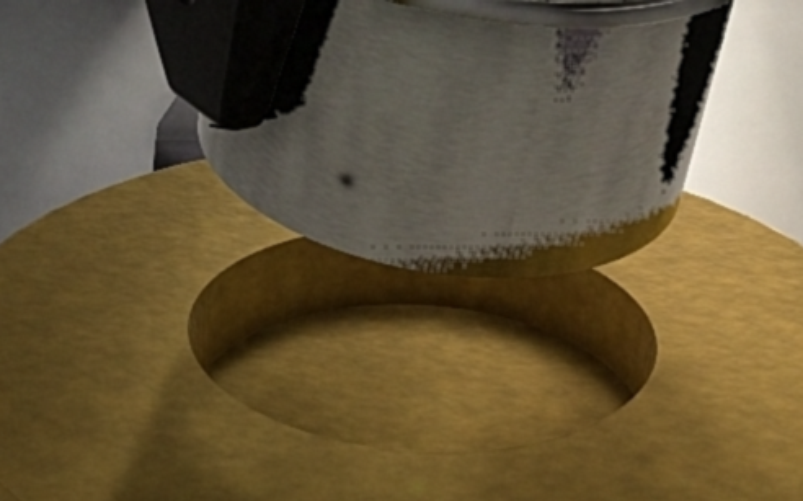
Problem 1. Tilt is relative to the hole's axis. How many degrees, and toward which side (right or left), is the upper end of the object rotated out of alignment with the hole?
6° to the right
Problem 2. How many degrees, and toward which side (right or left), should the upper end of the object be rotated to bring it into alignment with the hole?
6° to the left
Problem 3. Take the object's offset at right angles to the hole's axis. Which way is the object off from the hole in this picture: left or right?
right
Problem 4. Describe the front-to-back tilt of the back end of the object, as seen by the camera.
Leaning toward the camera
